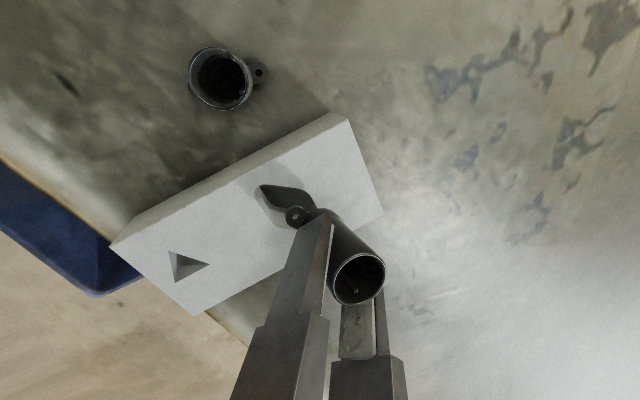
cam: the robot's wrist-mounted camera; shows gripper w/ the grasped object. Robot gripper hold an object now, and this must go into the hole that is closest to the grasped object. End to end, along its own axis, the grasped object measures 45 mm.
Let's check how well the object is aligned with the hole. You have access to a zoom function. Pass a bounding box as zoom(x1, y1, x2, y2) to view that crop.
zoom(180, 130, 410, 360)
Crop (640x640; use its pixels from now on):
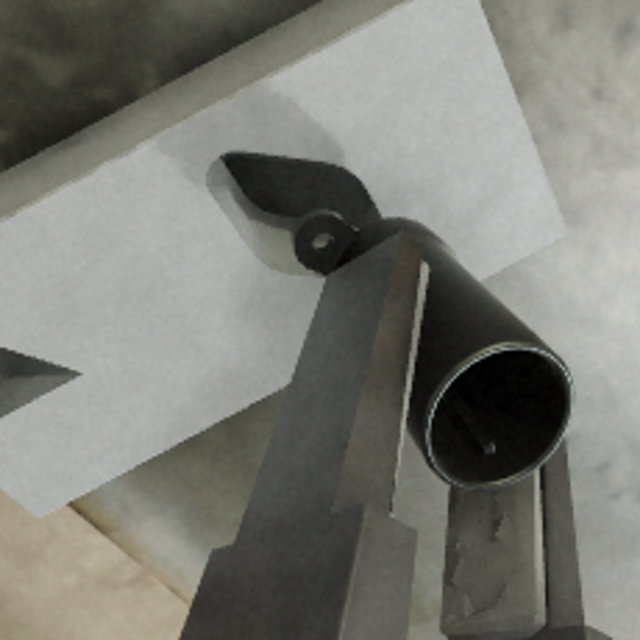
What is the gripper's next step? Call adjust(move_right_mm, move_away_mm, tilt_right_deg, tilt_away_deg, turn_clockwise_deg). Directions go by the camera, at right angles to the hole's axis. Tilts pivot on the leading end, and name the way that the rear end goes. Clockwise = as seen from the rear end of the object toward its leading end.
adjust(-10.5, -7.3, -7, 7, 0)
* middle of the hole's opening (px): [308, 220]
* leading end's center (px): [388, 279]
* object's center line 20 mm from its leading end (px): [428, 328]
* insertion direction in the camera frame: [-0.23, -0.43, 0.87]
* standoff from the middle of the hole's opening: 18.2 mm
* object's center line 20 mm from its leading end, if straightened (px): [417, 346]
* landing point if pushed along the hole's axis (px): [368, 232]
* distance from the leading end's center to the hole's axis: 12.8 mm
